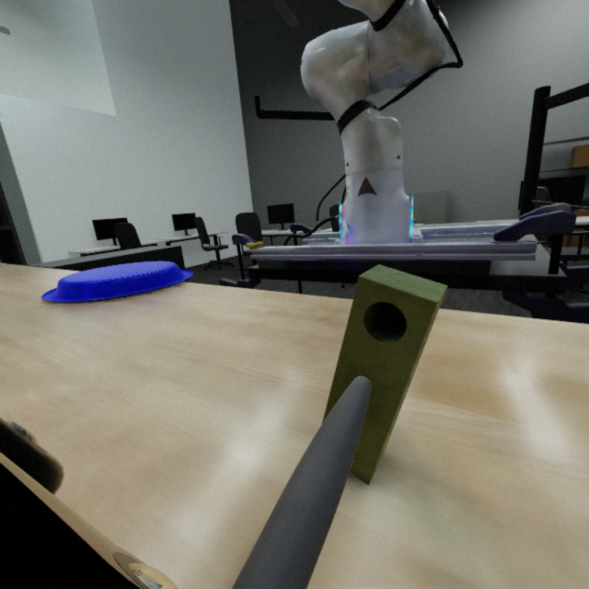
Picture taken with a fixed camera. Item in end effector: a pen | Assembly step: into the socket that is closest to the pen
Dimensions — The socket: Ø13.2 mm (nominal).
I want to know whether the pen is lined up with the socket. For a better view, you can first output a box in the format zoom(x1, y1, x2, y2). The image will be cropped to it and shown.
zoom(270, 280, 540, 550)
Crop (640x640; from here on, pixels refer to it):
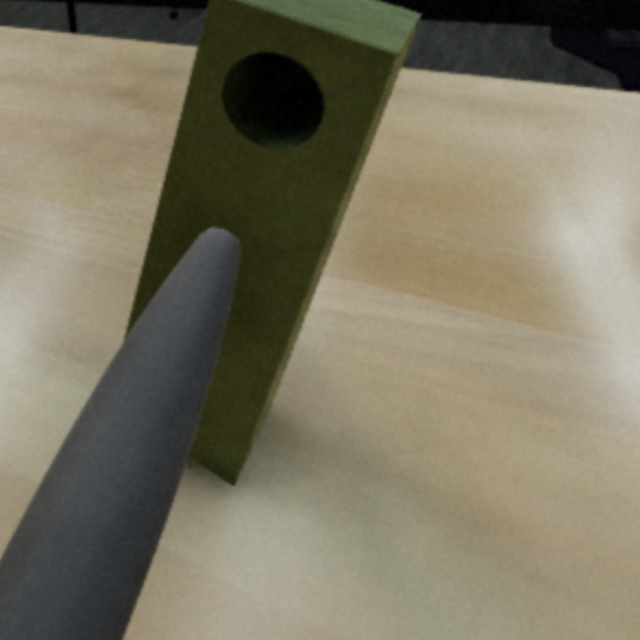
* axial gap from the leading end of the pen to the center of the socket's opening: 22.0 mm
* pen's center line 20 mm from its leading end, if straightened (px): x=136, y=355
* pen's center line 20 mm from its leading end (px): x=148, y=408

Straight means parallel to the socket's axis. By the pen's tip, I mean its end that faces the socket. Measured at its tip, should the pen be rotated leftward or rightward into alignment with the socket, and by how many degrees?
Rightward, 3°

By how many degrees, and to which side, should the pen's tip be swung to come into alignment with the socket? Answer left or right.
3 degrees, right
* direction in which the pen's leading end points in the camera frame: [0.48, -0.55, 0.68]

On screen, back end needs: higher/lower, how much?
Higher, 18°

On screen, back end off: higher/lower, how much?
Lower, 18°

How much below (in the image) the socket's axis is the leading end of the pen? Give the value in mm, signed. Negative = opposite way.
+7.3

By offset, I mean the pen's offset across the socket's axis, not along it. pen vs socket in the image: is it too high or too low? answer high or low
low
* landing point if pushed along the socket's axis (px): x=284, y=156
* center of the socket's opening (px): x=270, y=101
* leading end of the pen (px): x=222, y=239
